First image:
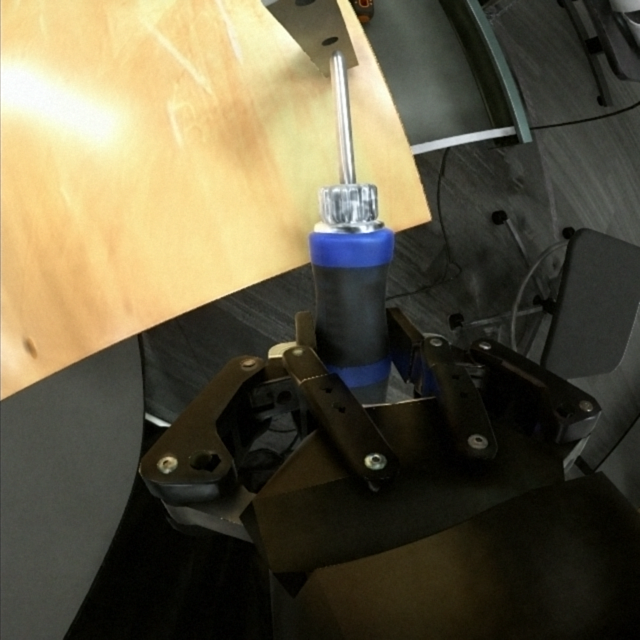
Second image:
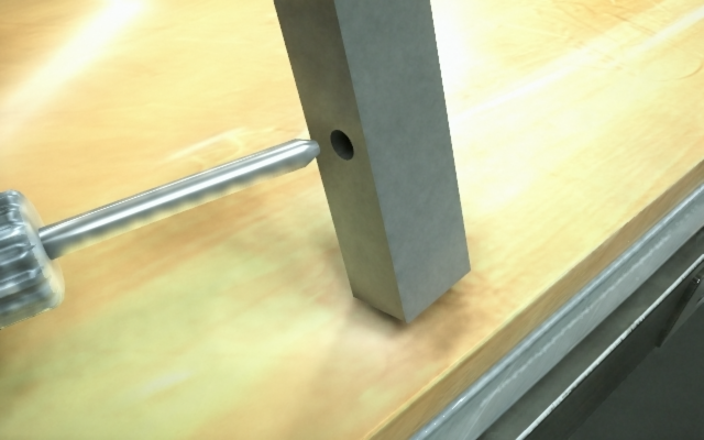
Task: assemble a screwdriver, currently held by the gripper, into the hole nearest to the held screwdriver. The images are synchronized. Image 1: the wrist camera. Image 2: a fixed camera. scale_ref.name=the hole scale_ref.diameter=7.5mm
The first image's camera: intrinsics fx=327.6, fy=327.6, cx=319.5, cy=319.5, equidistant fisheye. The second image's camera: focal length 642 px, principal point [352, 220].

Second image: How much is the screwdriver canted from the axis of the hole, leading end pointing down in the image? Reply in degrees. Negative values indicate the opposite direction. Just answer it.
+10
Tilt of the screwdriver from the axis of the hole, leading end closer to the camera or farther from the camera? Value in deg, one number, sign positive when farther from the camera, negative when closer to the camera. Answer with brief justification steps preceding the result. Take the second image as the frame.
If it were straight, the screwdriver would be seen about 58° from end-on
It's seen about 75° from end-on
Its rear end leans 75 - 58 = 17° farther from the camera, so its leading end points closer to the camera
Final answer: -17
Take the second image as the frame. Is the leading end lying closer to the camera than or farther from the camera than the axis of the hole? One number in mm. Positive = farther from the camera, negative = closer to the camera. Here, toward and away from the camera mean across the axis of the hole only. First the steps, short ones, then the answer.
The second image: leading end at [317, 146], hole at [341, 145]
The first image: leading end at [337, 51], hole at [329, 41]
Let g be the gap along the axis, d the offset away from the second image's camera, and s the offset downward in the second image
s ≈ -2.3 mm
In the second image it looks 4.8 mm out along the axis: 0.83 g + 0.55 d + 0.01 s = 4.8
In the first image it looks 0.6 mm across the axis (right is positive): -0.89 d + 0.46 s = 0.6
Solving: g = 7.0 mm, d = -1.9 mm
Final answer: -1.9
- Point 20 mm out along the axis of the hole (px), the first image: [349, 79]
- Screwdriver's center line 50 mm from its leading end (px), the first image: [345, 166]
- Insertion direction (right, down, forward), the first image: [-0.39, -0.85, -0.35]
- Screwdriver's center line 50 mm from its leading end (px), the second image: [82, 228]
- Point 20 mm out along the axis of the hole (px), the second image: [272, 185]
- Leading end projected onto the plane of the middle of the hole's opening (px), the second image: [340, 133]
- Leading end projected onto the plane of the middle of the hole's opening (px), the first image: [330, 38]
